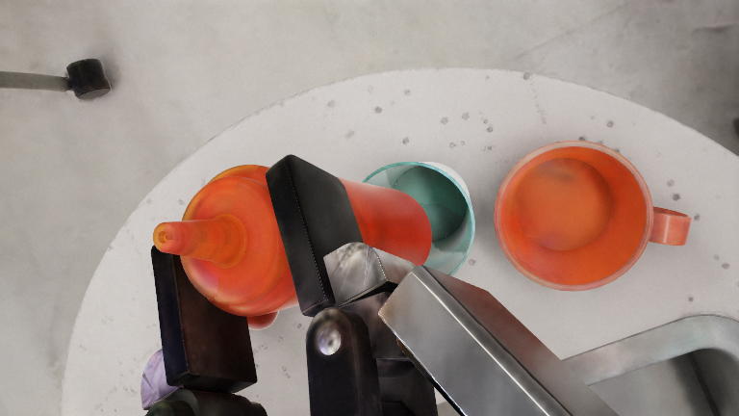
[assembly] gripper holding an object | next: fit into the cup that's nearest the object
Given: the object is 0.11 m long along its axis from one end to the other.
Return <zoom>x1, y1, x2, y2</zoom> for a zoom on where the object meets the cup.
<zoom>180, 6, 590, 416</zoom>
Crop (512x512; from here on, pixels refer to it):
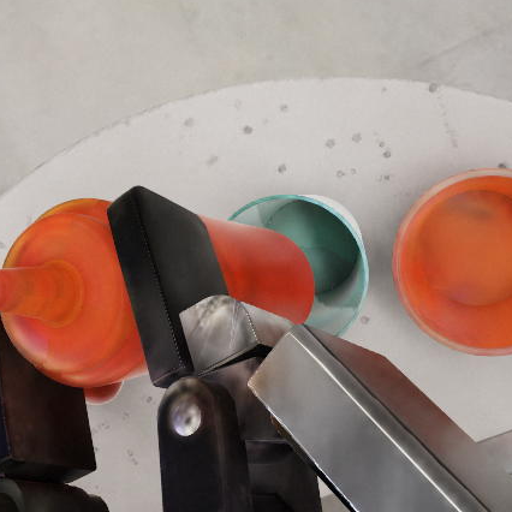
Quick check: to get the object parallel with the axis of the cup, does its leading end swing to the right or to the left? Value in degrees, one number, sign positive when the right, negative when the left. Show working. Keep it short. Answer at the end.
Leading end at (258, 287)
50 mm back along its center line: (183, 302)
If it were straight, that would be at (216, 327)
The difference has a component of 34.4 px to the left
At about 4.33 px/mm, that's 34.4 / 4.33 = 7.9 mm
Its back end leans asin(7.9 / 50) = 9° that way, so its leading end points to the right
Answer: -9
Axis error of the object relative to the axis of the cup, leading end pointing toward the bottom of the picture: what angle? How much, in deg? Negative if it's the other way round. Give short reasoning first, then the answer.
Leading end at (258, 287)
50 mm back along its center line: (183, 302)
If it were straight, that would be at (216, 327)
The difference has a component of 22.7 px toward the top of the picture
At about 4.38 px/mm, that's 22.7 / 4.38 = 5.2 mm
Its back end leans asin(5.2 / 50) = 6° that way, so its leading end points toward the bottom of the picture
Answer: +6
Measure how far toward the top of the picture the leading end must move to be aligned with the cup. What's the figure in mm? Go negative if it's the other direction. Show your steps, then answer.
Leading end at (258, 287), cup at (284, 276)
Gap along the axis ≈ 6.2 mm
Pushed straight in, it lands at (262, 283)
Its miss has a component of 7.9 px toward the bottom of the picture
Scale that way ≈ 3.37 px/mm
Offset = 7.9 / 3.37 = 2.3 mm
Answer: +2.3
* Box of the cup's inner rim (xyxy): [208, 198, 364, 352]
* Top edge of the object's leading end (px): (260, 227)
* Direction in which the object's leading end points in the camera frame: [0.36, -0.02, 0.93]
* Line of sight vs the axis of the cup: 13°
